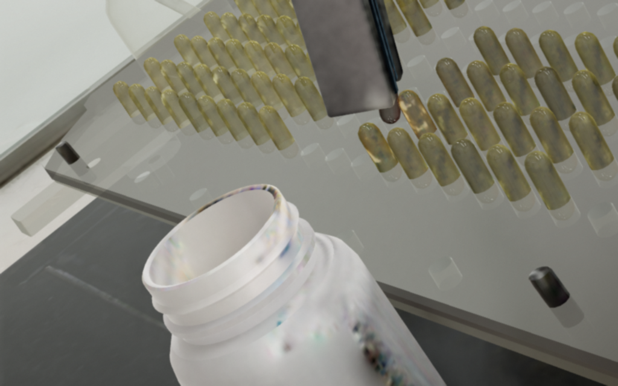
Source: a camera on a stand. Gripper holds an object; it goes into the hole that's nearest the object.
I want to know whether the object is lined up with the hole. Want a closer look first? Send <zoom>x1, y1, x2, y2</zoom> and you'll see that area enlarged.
<zoom>360, 80, 460, 180</zoom>
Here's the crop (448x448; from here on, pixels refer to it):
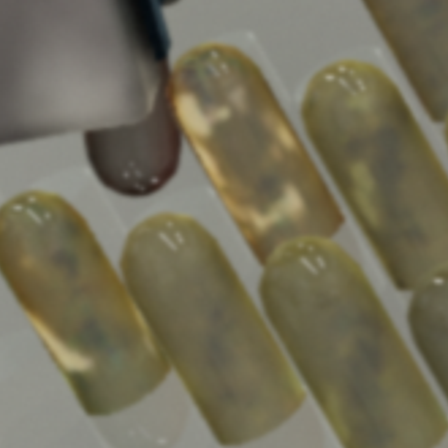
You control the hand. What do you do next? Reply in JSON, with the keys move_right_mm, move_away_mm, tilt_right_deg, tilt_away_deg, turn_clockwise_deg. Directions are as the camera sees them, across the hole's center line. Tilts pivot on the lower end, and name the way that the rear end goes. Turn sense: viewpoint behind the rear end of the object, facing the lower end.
{"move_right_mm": 0.8, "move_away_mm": 2.4, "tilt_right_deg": -18, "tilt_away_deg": 8, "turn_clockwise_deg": 0}
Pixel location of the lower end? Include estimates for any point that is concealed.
(142,191)
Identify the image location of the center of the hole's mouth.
(170,215)
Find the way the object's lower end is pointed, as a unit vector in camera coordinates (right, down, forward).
[0.18, 0.85, 0.50]
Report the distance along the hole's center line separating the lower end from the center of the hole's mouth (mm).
3.5 mm
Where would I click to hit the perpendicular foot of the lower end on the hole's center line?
(145,172)
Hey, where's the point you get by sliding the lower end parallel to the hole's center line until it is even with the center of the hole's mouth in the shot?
(167,234)
